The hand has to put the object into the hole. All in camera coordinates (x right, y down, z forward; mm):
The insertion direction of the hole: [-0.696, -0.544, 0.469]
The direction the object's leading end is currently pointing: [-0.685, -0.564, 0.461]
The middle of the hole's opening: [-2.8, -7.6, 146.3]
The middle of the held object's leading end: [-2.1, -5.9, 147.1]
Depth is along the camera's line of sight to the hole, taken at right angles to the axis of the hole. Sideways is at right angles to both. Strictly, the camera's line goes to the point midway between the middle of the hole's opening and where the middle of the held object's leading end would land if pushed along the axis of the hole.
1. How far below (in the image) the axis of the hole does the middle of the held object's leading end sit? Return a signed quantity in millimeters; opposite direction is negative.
0.9

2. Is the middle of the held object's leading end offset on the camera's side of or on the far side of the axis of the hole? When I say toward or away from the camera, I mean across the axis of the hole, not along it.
Far side

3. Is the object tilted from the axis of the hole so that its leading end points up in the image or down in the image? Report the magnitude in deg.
1° up

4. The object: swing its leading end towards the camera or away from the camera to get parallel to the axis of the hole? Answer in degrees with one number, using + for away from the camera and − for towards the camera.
0
